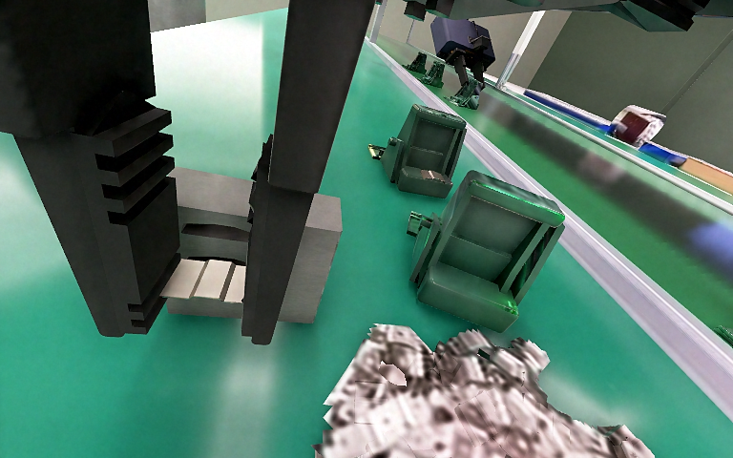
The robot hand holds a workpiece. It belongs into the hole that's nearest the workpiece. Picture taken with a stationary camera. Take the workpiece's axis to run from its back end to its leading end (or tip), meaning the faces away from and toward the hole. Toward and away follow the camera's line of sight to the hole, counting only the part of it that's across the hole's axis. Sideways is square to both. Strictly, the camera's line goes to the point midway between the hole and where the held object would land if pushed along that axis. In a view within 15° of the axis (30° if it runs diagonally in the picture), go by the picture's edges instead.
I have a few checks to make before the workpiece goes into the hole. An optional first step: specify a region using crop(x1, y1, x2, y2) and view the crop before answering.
crop(140, 150, 330, 340)
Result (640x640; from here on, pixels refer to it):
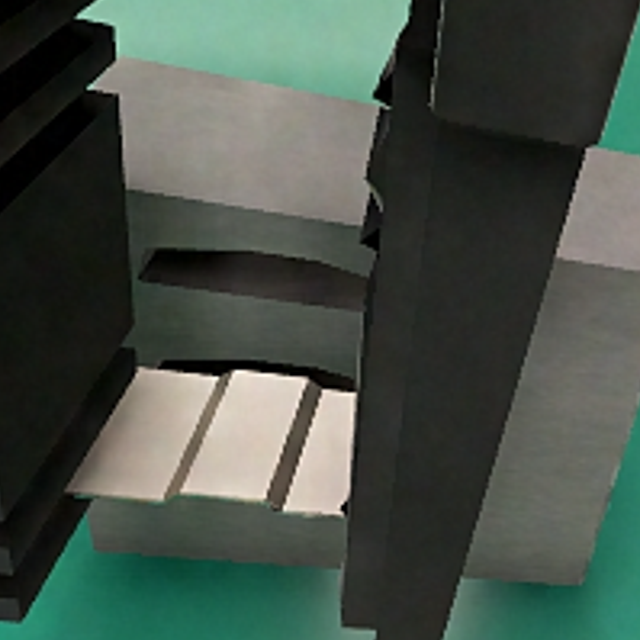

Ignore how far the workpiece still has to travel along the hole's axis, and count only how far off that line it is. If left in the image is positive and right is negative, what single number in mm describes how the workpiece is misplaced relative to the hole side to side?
-2 mm

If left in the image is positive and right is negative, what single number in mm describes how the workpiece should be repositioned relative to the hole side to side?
+2 mm
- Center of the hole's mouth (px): (271, 277)
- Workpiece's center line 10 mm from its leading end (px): (211, 508)
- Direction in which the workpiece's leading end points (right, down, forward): [-0.11, -0.63, 0.77]
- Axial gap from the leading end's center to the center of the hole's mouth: 12 mm
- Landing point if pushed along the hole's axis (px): (305, 277)
